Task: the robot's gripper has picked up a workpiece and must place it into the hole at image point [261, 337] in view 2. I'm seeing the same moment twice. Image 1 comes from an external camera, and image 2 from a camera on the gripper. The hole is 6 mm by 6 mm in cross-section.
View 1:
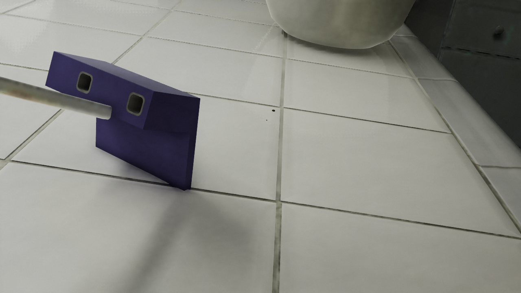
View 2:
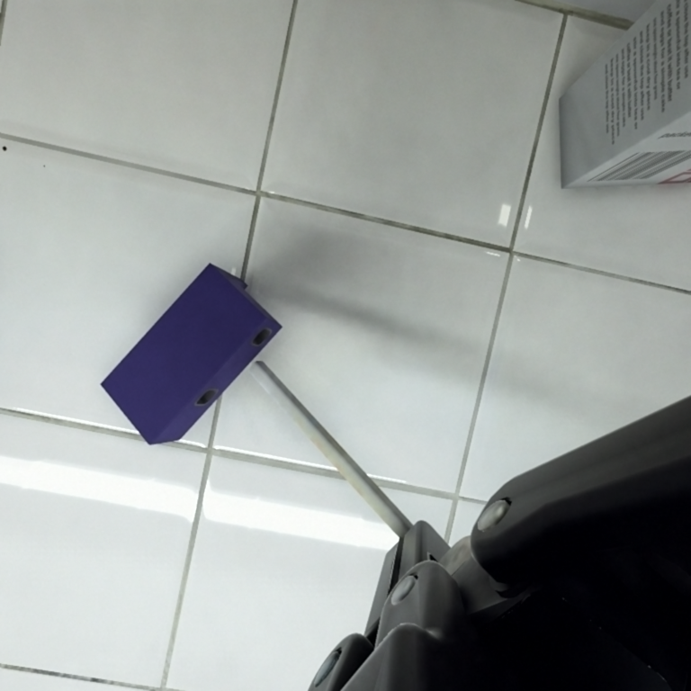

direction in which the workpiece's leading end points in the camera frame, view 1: [0.44, 0.12, 0.89]
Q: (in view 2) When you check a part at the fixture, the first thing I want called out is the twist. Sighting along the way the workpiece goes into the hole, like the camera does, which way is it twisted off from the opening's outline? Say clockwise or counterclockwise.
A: counterclockwise
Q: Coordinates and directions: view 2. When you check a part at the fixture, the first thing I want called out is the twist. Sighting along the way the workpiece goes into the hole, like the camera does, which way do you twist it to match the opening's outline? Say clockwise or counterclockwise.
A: clockwise
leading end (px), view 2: (255, 366)
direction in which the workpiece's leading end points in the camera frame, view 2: [-0.69, -0.64, 0.35]
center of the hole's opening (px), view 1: (135, 104)
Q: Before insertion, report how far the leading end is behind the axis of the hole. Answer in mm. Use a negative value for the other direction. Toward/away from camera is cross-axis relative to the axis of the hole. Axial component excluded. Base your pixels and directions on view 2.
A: +8
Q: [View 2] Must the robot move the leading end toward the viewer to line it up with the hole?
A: yes
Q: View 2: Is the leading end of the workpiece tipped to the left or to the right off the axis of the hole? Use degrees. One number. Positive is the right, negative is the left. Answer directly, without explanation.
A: +1
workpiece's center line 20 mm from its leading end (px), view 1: (62, 101)
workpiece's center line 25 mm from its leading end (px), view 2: (304, 420)
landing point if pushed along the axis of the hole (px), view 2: (250, 360)
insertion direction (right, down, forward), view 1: [0.48, 0.01, 0.88]
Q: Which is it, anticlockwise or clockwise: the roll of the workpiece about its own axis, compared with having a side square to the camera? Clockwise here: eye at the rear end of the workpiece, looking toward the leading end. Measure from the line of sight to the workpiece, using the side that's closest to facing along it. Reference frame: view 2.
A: anticlockwise
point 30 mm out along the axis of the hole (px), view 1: (65, 95)
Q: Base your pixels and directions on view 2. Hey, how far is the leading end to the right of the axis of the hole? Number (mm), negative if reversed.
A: -8
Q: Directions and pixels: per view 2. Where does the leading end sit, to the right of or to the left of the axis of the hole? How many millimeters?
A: 8 mm left
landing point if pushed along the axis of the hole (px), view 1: (111, 112)
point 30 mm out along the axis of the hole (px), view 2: (328, 403)
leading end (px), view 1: (106, 112)
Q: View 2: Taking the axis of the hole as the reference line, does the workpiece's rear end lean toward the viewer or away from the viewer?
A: toward
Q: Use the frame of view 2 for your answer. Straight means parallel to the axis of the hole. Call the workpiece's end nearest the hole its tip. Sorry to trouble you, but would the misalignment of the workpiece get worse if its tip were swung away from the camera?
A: Yes
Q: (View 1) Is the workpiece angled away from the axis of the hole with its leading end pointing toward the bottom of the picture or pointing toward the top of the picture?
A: down
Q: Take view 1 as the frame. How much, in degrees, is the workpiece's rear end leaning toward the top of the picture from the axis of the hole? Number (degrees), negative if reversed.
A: +7
